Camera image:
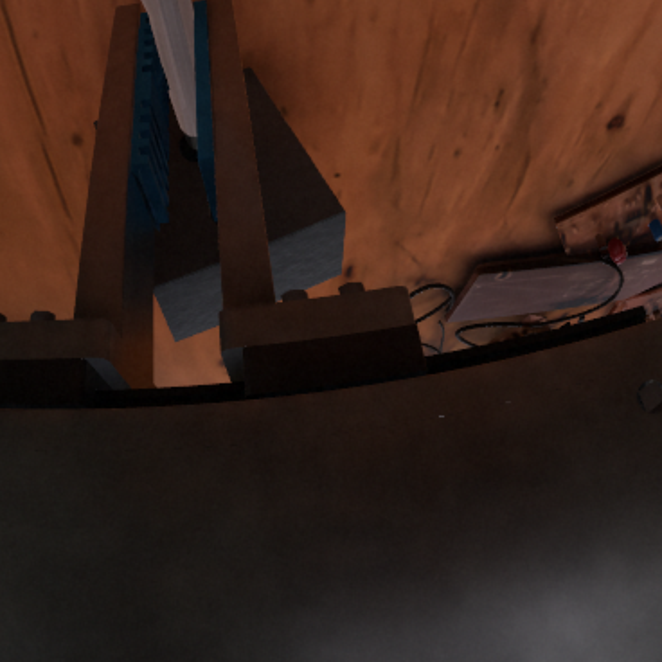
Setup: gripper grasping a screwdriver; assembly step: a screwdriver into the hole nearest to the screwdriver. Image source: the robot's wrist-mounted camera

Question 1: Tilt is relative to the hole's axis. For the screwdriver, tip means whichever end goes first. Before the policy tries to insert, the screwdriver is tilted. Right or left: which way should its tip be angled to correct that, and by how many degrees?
Left, 1.6 degrees

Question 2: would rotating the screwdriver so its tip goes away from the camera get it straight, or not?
no

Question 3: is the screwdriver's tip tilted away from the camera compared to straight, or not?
yes

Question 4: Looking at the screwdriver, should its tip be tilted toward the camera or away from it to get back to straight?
toward
